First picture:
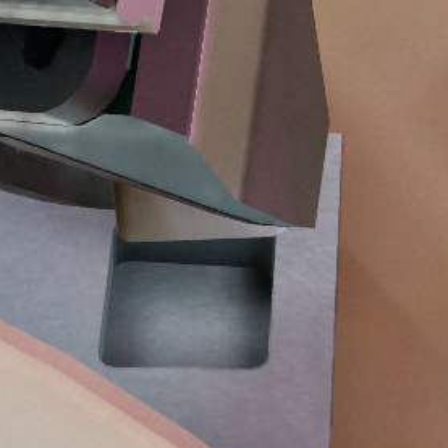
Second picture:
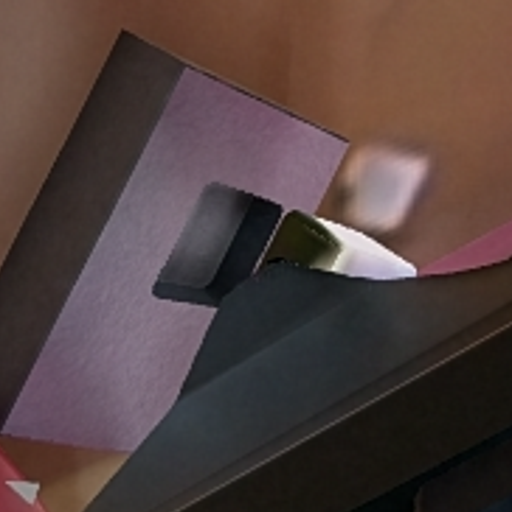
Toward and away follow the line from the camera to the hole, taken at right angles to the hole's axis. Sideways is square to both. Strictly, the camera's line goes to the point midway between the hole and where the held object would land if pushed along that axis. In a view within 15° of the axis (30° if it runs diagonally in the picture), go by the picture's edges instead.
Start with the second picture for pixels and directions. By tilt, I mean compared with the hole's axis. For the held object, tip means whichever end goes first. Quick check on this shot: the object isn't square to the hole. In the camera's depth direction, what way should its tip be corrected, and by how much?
Toward the camera, 4°
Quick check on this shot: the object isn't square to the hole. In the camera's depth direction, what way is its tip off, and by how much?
Away from the camera, 4°
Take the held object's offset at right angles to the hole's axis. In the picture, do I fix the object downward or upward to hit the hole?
Fix it downward in the picture.
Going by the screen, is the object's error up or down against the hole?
The error is up on the screen.
